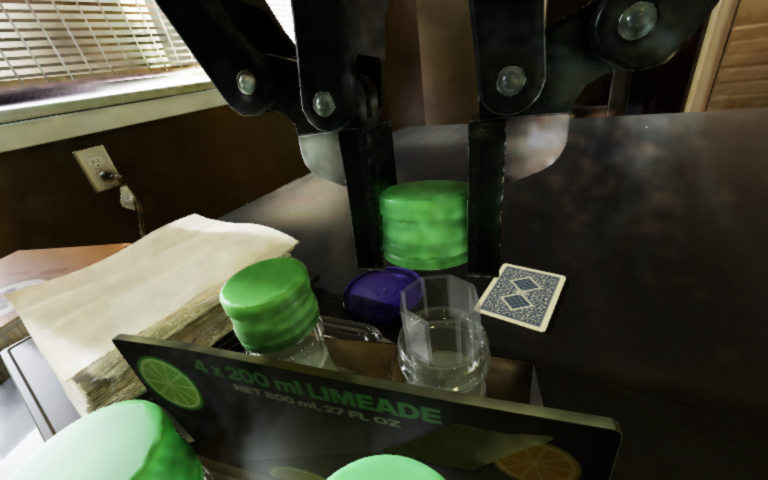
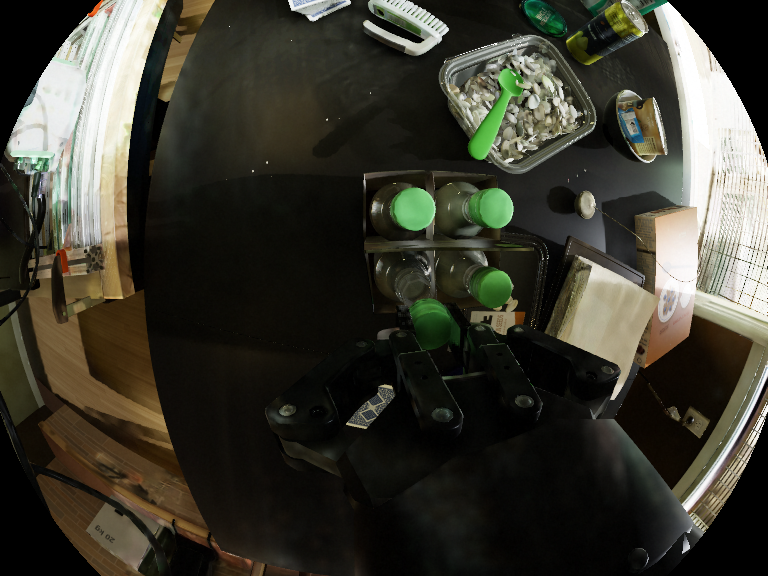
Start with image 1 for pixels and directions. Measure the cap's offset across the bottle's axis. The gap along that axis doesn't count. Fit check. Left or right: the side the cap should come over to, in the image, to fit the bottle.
Right
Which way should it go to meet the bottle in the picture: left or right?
Right
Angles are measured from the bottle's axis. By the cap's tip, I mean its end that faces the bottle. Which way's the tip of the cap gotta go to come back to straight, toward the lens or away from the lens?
Away
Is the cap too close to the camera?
No.
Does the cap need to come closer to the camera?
Yes.
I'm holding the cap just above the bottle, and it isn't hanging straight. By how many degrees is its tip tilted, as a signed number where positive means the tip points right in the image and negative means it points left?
-3°
